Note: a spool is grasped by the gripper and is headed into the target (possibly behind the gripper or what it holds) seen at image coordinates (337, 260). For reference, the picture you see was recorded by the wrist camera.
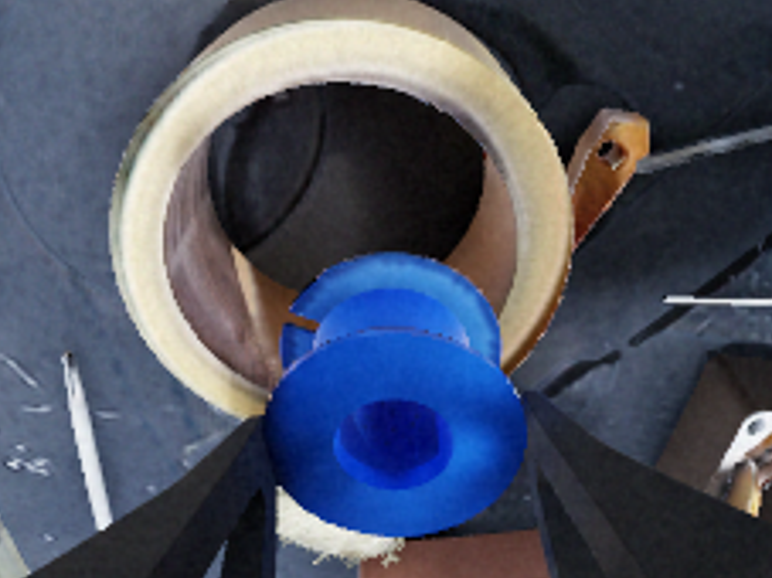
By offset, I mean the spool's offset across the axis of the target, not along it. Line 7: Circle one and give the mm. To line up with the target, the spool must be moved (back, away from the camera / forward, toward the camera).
Forward, toward the camera, 22 mm
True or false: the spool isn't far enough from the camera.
False
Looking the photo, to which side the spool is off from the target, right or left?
Right
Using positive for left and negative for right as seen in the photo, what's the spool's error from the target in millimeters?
-12 mm
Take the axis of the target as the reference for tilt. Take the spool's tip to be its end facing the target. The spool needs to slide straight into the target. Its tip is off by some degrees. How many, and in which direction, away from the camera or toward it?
3 degrees, away from the camera.
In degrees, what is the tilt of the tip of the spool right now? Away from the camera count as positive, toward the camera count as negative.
+3°
